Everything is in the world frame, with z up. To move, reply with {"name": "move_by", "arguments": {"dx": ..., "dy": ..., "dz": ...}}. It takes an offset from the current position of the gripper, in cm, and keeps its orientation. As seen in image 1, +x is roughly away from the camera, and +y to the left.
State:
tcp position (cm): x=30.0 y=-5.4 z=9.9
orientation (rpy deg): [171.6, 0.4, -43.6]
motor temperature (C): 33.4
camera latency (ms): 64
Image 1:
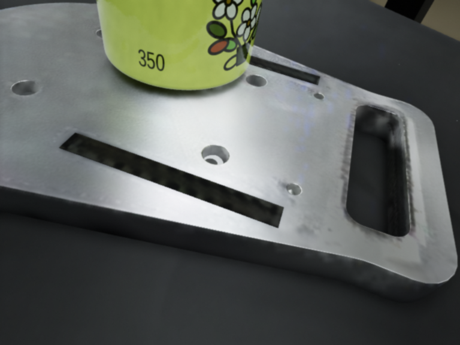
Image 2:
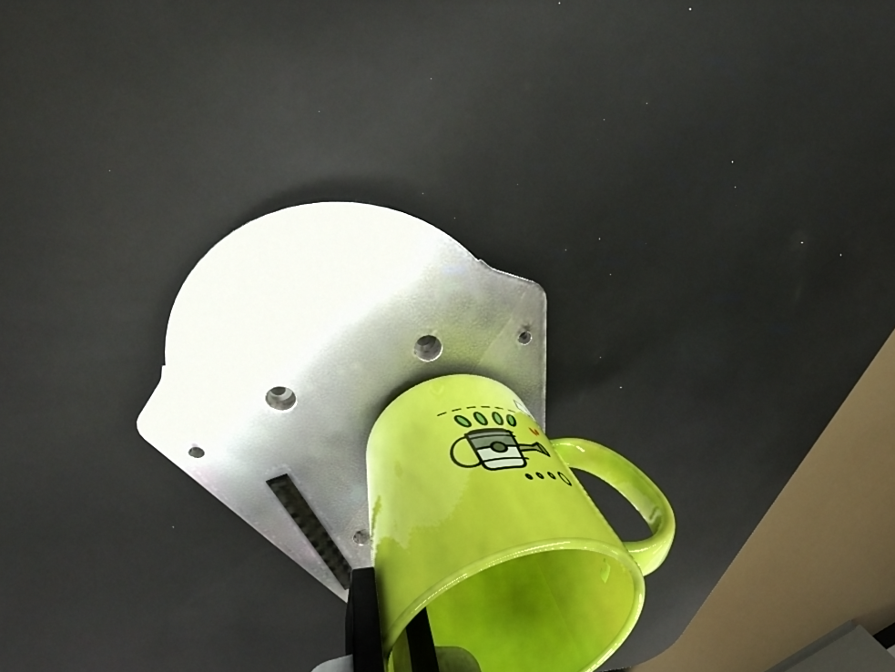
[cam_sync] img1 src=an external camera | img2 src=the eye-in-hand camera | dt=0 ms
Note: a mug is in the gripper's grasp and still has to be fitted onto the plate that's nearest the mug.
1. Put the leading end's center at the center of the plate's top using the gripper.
{"name": "move_by", "arguments": {"dx": -3.2, "dy": -0.6, "dz": -0.6}}
